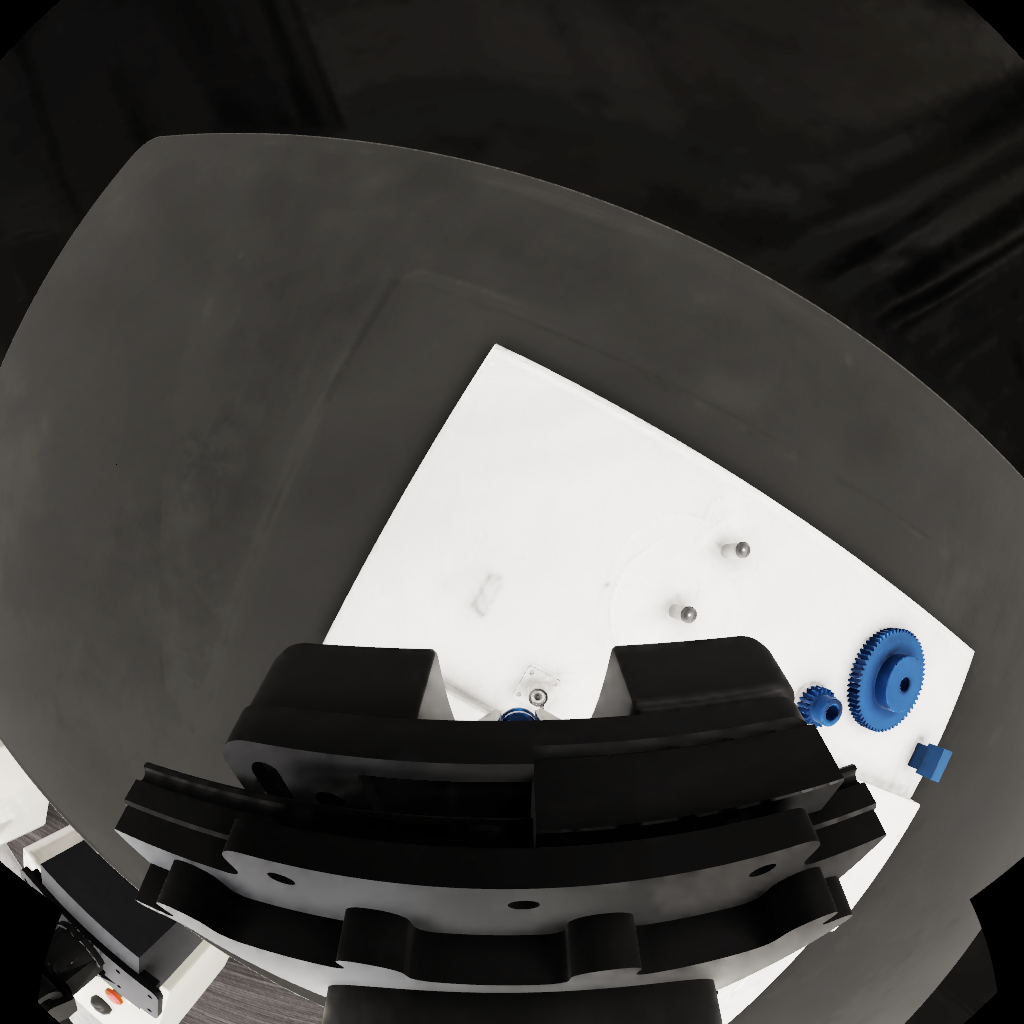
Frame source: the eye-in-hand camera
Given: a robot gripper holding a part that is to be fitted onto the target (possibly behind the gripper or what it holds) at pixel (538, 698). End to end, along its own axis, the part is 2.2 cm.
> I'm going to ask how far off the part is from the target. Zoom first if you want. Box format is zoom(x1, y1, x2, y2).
zoom(470, 650, 580, 760)
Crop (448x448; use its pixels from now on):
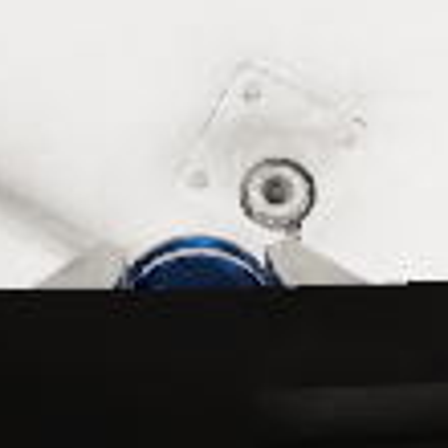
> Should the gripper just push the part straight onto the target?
No. Swing the part's tail end 12° away from the camera, pivoting on its leading end. Move the part 9 mm right. Then guide it straight on.
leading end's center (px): [196, 310]
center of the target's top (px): [278, 195]
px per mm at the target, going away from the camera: 8.7
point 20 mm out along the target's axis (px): [287, 250]
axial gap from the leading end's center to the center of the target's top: 37 mm
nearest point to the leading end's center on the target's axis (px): [296, 305]
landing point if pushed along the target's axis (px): [195, 200]
